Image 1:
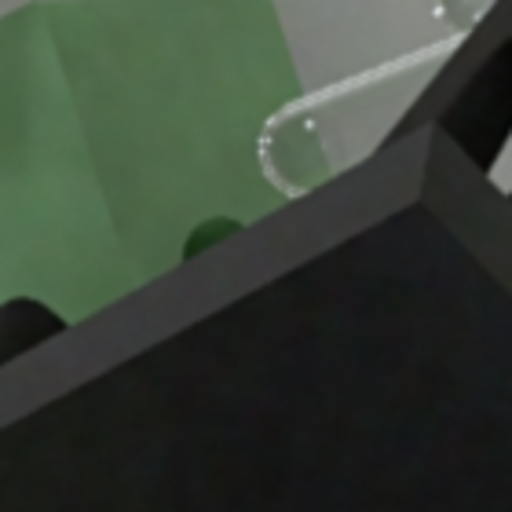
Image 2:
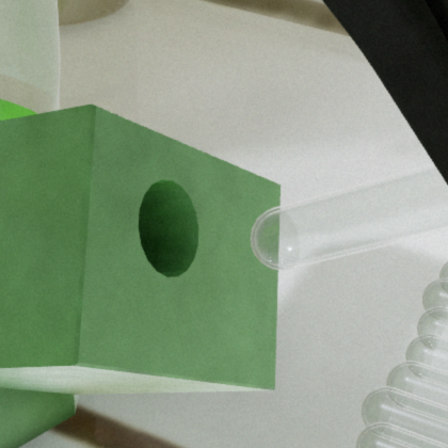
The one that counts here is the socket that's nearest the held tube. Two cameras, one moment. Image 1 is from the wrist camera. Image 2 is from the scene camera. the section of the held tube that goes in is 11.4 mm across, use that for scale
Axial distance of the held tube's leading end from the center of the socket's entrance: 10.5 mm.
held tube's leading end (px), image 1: (277, 162)
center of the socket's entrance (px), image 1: (234, 287)
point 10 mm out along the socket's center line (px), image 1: (297, 263)
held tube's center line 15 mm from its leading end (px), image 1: (366, 128)
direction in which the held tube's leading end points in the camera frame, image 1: [-0.69, 0.27, 0.67]
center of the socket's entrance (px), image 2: (169, 228)
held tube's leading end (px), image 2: (256, 245)
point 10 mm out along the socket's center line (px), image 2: (216, 223)
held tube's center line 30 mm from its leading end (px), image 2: (402, 206)
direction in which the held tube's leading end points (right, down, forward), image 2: [-0.85, 0.24, 0.48]
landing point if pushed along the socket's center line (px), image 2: (208, 249)
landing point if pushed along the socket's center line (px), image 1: (211, 189)
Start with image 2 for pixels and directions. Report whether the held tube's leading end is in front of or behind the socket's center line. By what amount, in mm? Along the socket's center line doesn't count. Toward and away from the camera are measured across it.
behind, 11.1 mm
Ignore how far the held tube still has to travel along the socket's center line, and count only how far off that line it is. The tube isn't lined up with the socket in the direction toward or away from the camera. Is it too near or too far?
Too far
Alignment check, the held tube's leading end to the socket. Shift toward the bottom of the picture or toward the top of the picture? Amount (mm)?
up, 4.6 mm
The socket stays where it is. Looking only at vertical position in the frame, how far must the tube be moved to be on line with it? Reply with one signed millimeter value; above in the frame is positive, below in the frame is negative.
+4.6 mm
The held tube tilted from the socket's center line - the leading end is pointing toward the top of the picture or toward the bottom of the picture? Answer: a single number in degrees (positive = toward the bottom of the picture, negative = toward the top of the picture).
8
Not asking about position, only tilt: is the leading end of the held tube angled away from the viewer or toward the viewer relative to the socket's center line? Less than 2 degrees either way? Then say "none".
none
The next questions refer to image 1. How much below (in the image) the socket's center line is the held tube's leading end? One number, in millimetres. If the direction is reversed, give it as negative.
-11.7
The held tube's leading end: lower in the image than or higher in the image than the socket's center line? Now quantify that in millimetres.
higher, 11.7 mm
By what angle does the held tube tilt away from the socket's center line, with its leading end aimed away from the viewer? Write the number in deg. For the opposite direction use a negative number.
8
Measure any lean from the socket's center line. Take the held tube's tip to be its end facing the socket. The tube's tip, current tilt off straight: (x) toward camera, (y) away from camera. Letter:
y
